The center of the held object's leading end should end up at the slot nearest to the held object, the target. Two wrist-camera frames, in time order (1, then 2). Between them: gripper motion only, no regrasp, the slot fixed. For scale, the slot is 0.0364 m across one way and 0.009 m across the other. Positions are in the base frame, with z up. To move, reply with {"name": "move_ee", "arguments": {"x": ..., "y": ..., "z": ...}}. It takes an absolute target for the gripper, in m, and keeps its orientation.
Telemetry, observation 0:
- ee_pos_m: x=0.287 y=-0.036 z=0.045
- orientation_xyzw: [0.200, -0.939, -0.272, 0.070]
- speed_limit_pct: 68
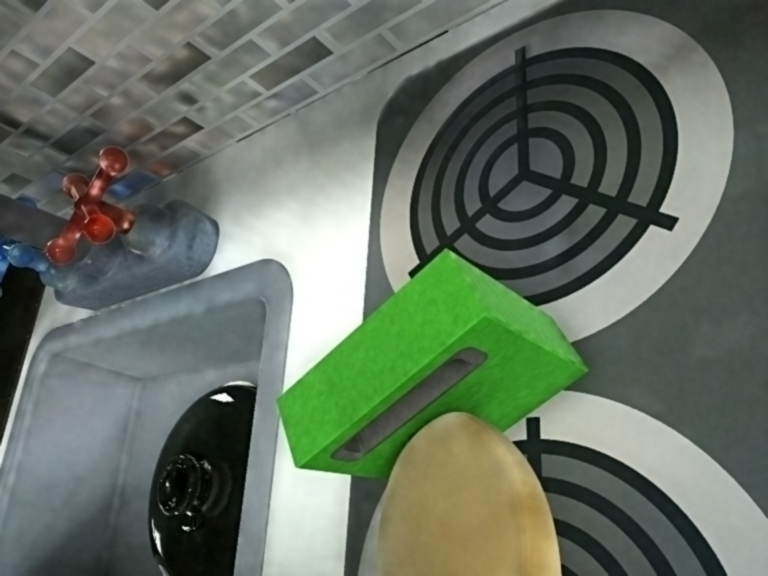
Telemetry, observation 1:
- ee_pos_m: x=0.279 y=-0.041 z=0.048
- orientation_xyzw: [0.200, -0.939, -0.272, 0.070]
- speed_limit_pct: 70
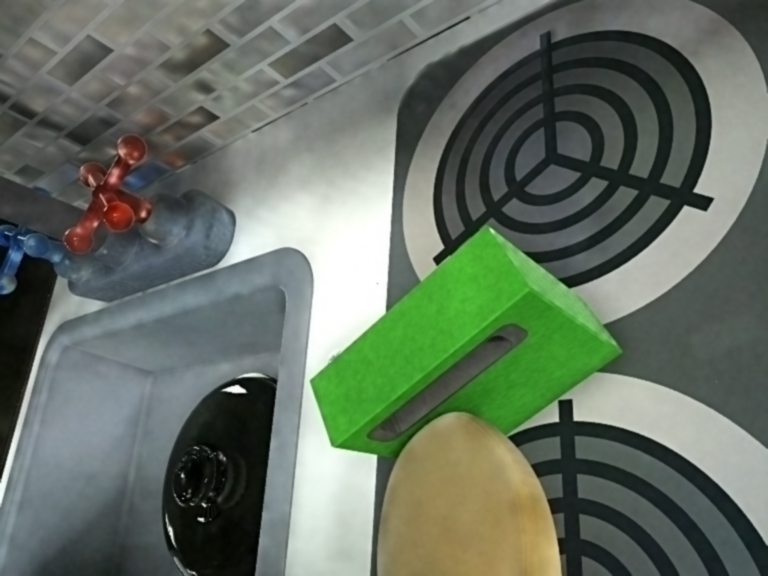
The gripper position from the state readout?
x=0.279 y=-0.041 z=0.048
